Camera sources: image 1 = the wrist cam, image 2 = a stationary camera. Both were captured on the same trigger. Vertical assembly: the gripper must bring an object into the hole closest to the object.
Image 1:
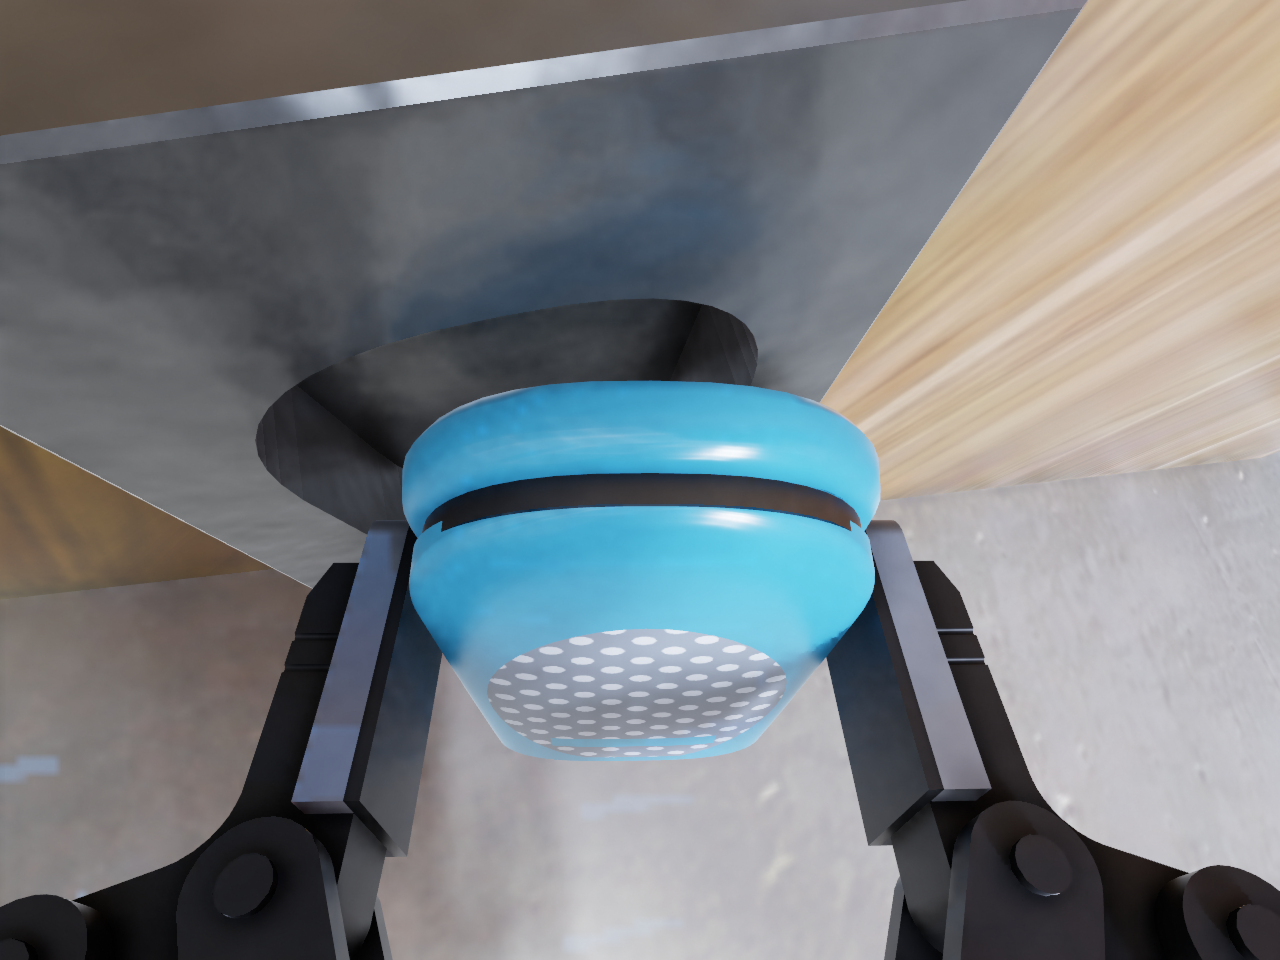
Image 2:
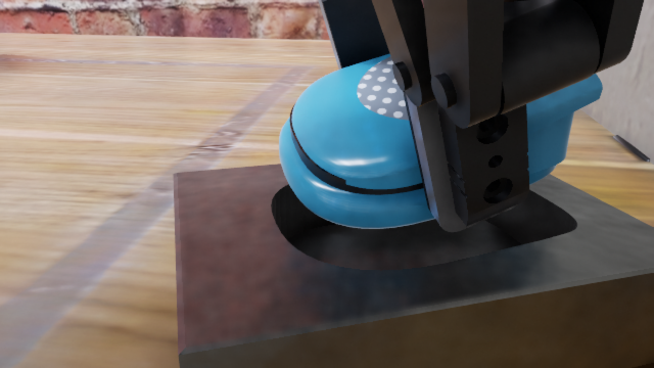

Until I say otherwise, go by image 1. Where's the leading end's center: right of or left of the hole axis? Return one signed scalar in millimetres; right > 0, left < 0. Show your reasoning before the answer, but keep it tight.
Leading end at x=635, y=519, hole at x=535, y=466
Gap along the axis ≈ 9.9 mm
Pushed straight in, it lands at x=618, y=458
Its miss has a component of 82.4 px right
Scale that way ≈ 6.84 px/mm
Offset = 82.4 / 6.84 = 12.0 mm
So: 12.0
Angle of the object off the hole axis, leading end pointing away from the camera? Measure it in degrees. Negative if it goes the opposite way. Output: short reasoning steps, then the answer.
If it were straight, the object would be seen about 74° from end-on
It's seen about 67° from end-on
Its rear end leans 74 - 67 = 7° closer to the camera, so its leading end points farther from the camera
So: 7
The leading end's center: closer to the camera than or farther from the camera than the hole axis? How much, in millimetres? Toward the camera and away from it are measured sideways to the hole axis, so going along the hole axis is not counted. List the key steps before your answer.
Image 1: leading end at x=635, y=519, hole at x=535, y=466
Image 2: leading end at x=411, y=156, hole at x=413, y=206
Let g be the gap along the axis, d the offset away from image 1's camera, and s the offset to the right in image 1
s ≈ 12.0 mm
In image 1 it looks 10.8 mm out along the axis: 0.93 g + 0.37 d - 0.02 s = 10.8
In image 2 it looks -1.7 mm across the axis (right is positive): 0.86 d - 0.5 s = -1.7
Solving: g = 9.9 mm, d = 5.0 mm
So: 5.0 mm farther
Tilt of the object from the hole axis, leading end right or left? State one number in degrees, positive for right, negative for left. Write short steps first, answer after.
Leading end at x=635, y=519
20 mm back along its center line: x=638, y=657
If it were straight, that would be at x=673, y=655
The difference has a component of 35.0 px left
At about 7.4 px/mm, that's 35.0 / 7.4 = 4.7 mm
Its rear end leans asin(4.7 / 20) = 14° that way, so its leading end points right
So: 14
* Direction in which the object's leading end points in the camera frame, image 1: [-0.02, -0.90, 0.45]
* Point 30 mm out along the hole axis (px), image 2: x=421, y=96
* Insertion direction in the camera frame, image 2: [-0.01, 0.93, 0.37]
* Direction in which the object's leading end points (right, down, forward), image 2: [0.03, 0.80, 0.60]
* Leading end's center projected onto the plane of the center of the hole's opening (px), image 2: x=409, y=188
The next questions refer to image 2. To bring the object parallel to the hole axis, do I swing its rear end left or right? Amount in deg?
0°
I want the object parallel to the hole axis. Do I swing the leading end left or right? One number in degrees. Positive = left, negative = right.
0
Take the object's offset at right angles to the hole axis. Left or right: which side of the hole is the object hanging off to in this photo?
left
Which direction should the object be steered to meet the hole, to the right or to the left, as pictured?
It should be steered to the right.
